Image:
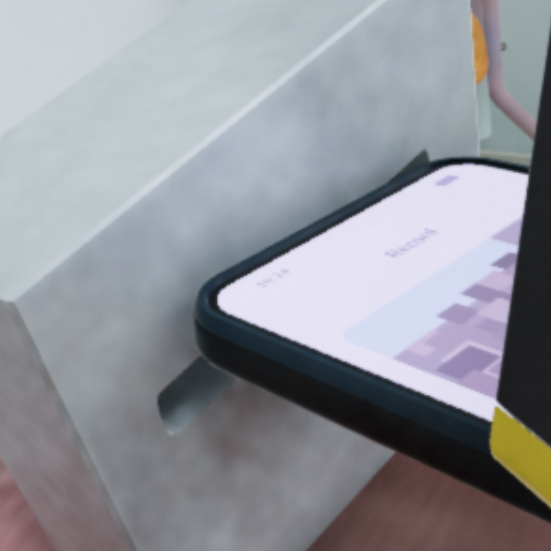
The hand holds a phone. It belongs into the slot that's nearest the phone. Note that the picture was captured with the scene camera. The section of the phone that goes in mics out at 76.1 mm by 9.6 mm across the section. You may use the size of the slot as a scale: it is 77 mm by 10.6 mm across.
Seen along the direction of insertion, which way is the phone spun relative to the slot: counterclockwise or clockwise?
It's spun clockwise.

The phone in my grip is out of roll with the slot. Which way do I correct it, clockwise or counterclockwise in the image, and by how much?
Counterclockwise, by 14°.

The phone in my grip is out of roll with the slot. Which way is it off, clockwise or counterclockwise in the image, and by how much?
Clockwise, by 14°.

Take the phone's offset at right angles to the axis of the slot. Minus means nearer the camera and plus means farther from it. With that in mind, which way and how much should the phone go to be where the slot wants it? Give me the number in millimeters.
+3.4 mm

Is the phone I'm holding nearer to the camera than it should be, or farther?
It's nearer than it should be.

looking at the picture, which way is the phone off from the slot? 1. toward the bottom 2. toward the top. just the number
2

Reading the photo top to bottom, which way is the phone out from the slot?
Toward the top

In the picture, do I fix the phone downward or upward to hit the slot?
Fix it downward in the picture.
